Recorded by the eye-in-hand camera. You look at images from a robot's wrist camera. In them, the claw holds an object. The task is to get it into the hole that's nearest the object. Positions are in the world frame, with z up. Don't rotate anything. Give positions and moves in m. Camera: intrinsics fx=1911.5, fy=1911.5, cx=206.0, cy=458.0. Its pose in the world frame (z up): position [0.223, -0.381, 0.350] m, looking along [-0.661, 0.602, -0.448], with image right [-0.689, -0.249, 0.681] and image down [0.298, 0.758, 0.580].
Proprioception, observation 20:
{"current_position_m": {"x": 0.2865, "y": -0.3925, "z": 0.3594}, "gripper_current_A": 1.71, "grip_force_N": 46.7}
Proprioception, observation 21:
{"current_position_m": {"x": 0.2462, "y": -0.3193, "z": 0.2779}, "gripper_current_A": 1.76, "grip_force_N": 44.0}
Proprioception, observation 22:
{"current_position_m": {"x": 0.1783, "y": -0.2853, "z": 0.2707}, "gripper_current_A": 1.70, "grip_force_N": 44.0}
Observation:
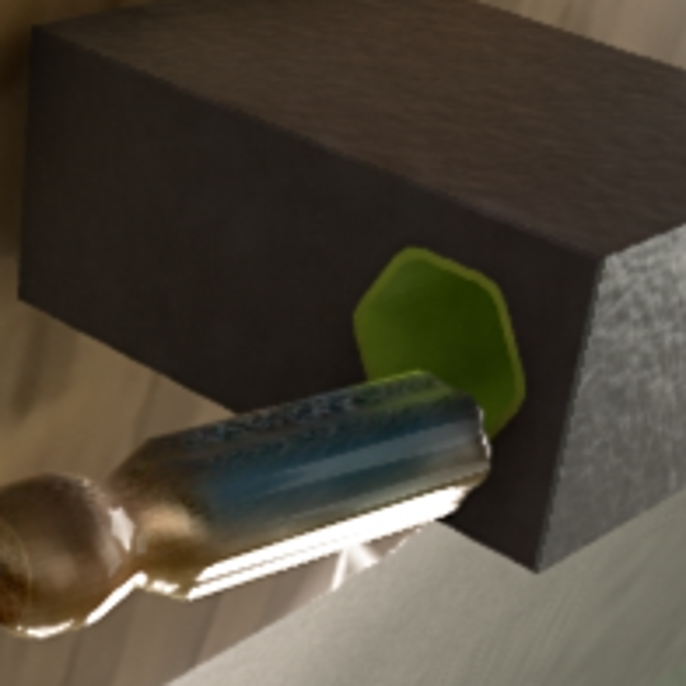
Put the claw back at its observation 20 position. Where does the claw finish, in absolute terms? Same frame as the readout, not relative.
{"x": 0.2865, "y": -0.3925, "z": 0.3594}
